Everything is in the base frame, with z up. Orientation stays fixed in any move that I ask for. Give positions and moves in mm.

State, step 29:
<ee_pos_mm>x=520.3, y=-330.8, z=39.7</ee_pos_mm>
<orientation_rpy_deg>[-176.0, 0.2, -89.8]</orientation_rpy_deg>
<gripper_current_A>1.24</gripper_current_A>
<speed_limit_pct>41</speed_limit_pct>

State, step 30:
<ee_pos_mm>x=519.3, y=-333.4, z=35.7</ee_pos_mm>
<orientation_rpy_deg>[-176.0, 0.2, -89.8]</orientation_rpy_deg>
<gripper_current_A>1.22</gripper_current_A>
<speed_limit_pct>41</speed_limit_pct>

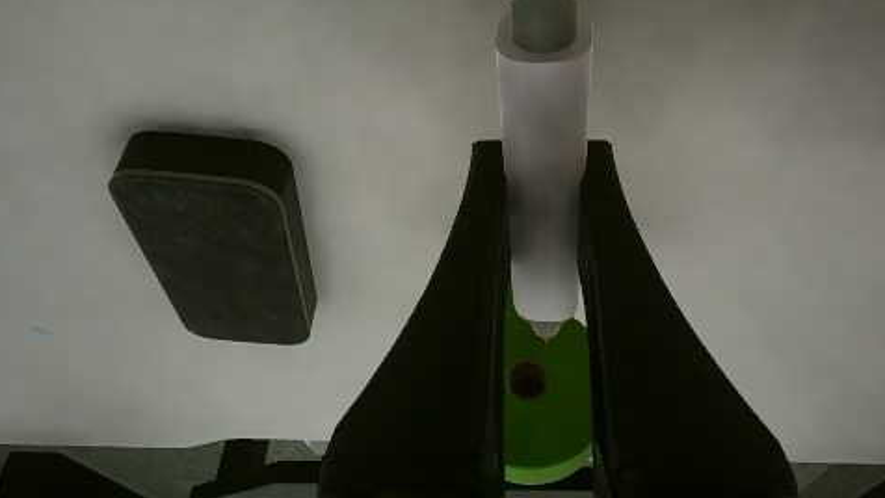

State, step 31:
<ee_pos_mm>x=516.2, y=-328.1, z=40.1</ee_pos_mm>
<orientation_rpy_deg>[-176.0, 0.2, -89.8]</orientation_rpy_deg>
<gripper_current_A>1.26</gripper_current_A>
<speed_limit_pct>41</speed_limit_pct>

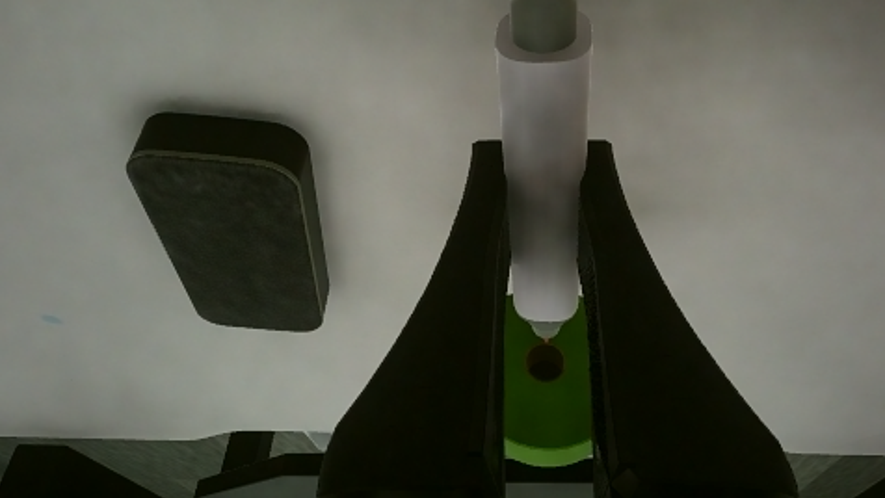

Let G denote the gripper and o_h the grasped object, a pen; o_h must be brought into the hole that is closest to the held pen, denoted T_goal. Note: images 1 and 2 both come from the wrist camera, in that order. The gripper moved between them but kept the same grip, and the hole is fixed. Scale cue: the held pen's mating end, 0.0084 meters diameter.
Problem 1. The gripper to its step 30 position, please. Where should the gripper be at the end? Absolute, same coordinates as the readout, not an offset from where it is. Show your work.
Now at x=516.2, y=-328.1, z=40.1
Move by x=3.1, y=-5.3, z=-4.4
x: 516.2 + 3.1 = 519.3
y: -328.1 - 5.3 = -333.4
z: 40.1 - 4.4 = 35.7
Answer: x=519.3, y=-333.4, z=35.7

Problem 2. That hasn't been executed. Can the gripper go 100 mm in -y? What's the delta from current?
x=0.0, y=-100.0, z=0.0

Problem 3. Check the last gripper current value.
1.26 A
